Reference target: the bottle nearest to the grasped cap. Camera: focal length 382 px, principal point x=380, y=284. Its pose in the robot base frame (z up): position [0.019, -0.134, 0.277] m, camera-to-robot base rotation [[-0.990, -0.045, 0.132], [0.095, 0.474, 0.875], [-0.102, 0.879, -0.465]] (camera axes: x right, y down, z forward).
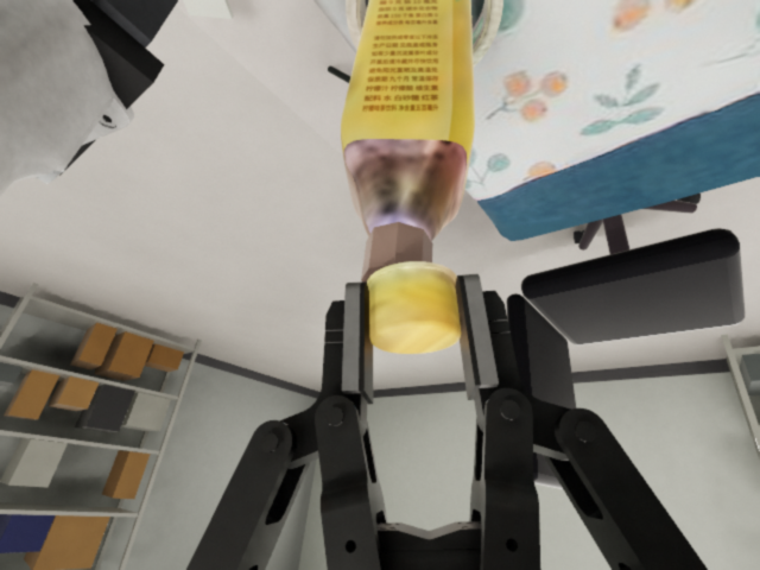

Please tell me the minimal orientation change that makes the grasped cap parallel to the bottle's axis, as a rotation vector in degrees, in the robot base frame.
[2, 7, 0]
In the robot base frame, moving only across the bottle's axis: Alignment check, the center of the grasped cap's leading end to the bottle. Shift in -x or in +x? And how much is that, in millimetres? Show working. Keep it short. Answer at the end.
Move right ≈ -6.0 mm, along [-1.00, 0.08, 0.00]
Move away from the camera ≈ 6.7 mm, along [0.08, 1.00, 0.00]
x: -6.0 × -1.0 + 6.7 × 0.08 = 6.5 mm
Answer: +x, 6.5 mm
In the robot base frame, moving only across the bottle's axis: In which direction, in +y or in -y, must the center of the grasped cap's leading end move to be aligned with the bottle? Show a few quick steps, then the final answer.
Move right ≈ -6.0 mm, along [-1.00, 0.08, 0.00]
Move away from the camera ≈ 6.7 mm, along [0.08, 1.00, 0.00]
y: -6.0 × 0.08 + 6.7 × 1.0 = 6.2 mm
Answer: +y
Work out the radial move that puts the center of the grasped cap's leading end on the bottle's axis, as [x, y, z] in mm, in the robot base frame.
[6.5, 6.2, 0.0]
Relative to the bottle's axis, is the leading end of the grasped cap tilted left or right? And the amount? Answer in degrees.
Left, 7 degrees
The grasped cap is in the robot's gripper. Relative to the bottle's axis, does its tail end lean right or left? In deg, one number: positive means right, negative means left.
+7
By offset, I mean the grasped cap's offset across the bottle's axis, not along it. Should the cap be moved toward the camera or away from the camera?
away from the camera
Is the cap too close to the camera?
Yes.
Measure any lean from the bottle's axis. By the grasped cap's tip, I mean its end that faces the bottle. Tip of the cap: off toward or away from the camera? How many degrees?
Toward, 2°
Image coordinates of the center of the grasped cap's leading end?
x=411, y=283
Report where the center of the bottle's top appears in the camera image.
x=395, y=282
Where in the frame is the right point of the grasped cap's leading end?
x=456, y=282
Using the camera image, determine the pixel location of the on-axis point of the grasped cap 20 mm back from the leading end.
x=415, y=336
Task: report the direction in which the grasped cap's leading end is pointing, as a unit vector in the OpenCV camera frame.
[-0.03, -0.89, 0.45]
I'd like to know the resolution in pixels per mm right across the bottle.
2.6
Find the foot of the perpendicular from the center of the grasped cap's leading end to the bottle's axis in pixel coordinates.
x=394, y=290
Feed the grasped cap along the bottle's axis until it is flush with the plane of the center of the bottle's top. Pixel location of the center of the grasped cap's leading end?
x=412, y=275
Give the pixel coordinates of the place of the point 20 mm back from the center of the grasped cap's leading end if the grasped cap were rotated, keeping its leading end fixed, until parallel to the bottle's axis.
x=407, y=335
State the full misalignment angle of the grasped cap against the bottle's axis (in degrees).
7 degrees
